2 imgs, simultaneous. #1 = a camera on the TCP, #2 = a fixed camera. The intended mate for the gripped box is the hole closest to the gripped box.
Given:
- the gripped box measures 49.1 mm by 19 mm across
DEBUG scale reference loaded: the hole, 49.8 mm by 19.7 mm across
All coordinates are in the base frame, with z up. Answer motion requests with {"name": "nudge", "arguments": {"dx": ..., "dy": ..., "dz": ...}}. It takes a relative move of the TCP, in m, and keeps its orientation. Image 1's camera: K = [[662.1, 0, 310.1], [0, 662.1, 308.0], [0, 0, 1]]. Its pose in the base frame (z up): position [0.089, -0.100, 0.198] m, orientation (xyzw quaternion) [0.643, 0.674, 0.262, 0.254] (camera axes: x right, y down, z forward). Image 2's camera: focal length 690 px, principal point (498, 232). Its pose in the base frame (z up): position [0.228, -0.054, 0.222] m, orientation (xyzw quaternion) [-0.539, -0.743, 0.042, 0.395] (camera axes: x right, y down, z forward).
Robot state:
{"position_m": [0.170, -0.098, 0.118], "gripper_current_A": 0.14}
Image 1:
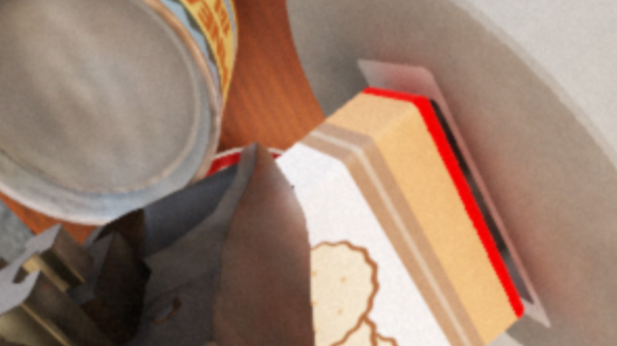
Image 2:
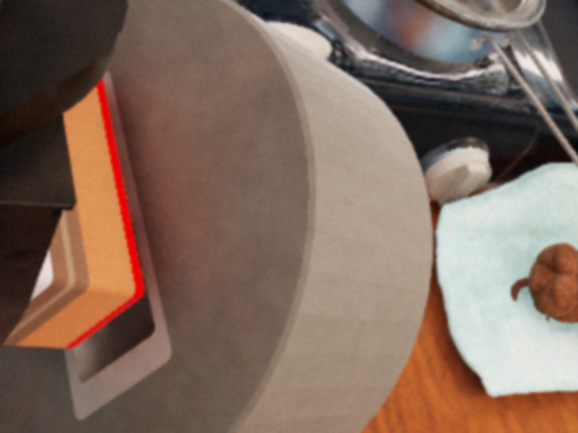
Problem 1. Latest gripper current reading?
0.14 A

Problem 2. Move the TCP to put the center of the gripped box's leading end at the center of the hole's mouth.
{"name": "nudge", "arguments": {"dx": 0.003, "dy": 0.003, "dz": -0.005}}
